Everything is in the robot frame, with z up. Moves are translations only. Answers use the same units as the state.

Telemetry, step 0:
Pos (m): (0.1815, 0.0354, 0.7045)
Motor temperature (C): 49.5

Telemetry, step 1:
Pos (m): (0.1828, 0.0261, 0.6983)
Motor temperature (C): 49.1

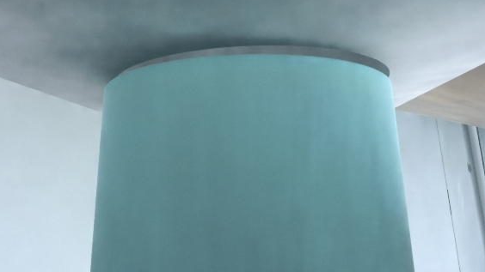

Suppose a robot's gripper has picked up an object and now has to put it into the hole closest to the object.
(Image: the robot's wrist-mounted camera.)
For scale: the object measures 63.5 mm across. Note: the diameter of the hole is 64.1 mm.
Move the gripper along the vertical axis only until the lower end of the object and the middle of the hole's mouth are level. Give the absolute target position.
(0.1828, 0.0261, 0.6955)

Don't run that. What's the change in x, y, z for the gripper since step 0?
(0.0013, -0.0093, -0.0062)

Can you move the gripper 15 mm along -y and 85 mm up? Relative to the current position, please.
(0.0000, -0.0150, 0.0850)
